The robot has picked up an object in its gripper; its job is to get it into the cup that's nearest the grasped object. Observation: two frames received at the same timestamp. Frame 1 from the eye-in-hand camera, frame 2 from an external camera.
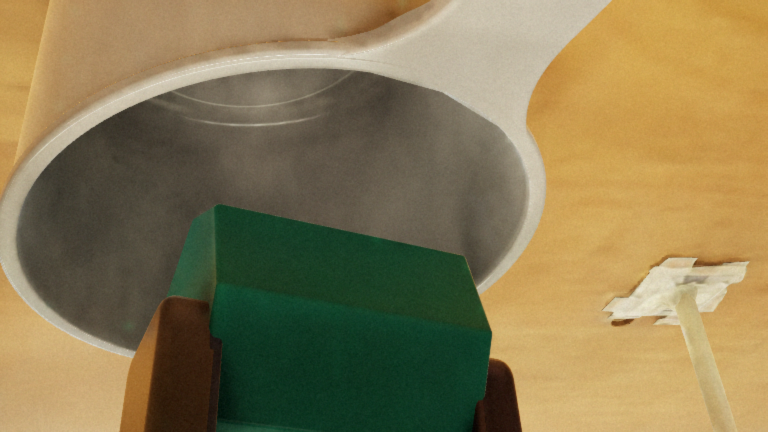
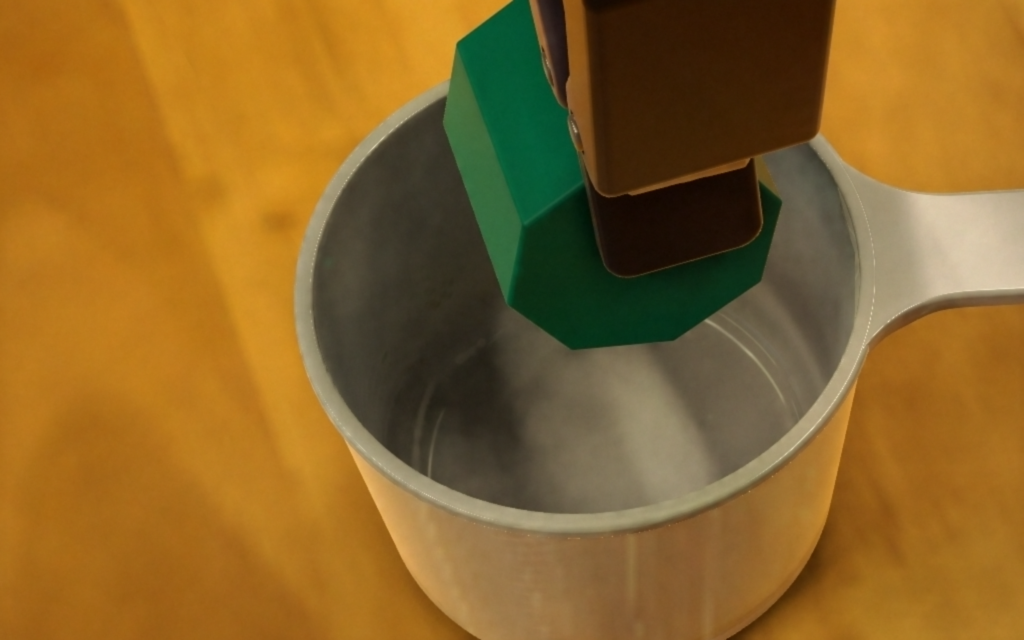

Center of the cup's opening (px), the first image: (285, 248)
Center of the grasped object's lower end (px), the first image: (296, 278)
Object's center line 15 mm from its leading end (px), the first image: (306, 345)
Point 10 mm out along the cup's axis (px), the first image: (292, 301)
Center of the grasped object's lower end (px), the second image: (586, 254)
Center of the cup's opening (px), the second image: (584, 272)
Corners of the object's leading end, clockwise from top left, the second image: (493, 169), (611, 161), (684, 342), (560, 353)
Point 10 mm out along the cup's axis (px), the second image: (579, 234)
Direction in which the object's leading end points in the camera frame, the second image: [-0.15, 0.68, 0.71]
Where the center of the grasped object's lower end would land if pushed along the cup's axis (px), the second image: (589, 276)
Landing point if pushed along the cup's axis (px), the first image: (292, 247)

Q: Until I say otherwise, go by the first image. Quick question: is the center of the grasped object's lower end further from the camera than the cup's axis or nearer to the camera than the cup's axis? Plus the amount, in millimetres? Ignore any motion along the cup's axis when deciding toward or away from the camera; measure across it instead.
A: 0.1 mm nearer

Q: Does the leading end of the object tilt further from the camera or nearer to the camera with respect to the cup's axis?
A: Further

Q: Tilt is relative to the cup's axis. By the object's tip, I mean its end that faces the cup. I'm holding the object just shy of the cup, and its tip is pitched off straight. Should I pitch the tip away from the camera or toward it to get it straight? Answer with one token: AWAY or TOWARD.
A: TOWARD

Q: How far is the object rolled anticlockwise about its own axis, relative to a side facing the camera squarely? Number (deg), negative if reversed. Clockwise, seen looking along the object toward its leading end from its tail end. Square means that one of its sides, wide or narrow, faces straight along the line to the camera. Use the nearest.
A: -25
